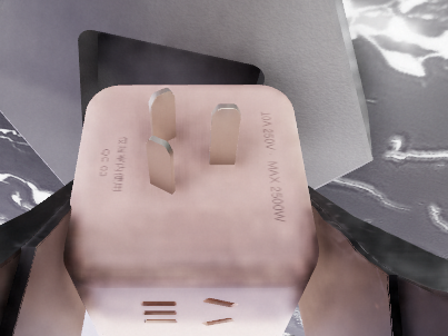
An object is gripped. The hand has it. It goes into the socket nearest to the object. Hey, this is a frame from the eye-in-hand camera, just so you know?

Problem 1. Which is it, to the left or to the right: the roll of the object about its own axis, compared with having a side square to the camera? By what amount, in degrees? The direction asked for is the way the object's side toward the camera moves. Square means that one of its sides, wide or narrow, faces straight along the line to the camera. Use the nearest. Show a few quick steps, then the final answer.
Across its leading end, its midline runs from x=115, y=139 to x=264, y=138
Square to the camera, that would run from x=115, y=139 to x=264, y=138
So it's rolled about 0°
=> 0°

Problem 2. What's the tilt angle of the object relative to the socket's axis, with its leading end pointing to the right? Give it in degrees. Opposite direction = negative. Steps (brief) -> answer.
Leading end at x=189, y=139
50 mm back along its center line: x=190, y=292
If it were straight, that would be at x=154, y=282
The difference has a component of 38.5 px to the right
At about 3.87 px/mm, that's 38.5 / 3.87 = 9.9 mm
Its rear end leans asin(9.9 / 50) = 11° that way, so its leading end points to the left
=> -11

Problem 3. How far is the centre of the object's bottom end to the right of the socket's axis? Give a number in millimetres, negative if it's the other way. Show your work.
Leading end at x=189, y=139, socket at x=163, y=114
Gap along the axis ≈ 8.6 mm
Pushed straight in, it lands at x=194, y=120
Its miss has a component of 31.3 px to the right
Scale that way ≈ 2.94 px/mm
Offset = 31.3 / 2.94 = 10.6 mm
=> 10.6

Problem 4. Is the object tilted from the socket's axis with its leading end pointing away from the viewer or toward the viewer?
Toward

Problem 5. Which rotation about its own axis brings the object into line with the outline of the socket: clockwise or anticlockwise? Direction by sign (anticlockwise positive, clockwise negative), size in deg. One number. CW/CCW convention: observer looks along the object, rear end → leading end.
-7

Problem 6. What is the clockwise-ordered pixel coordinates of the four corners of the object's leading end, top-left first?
x=103, y=81, x=275, y=81, x=256, y=183, x=123, y=183

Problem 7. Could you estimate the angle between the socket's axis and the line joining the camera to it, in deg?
47

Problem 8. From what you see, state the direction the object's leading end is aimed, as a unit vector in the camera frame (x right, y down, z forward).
[0.00, -0.76, 0.64]
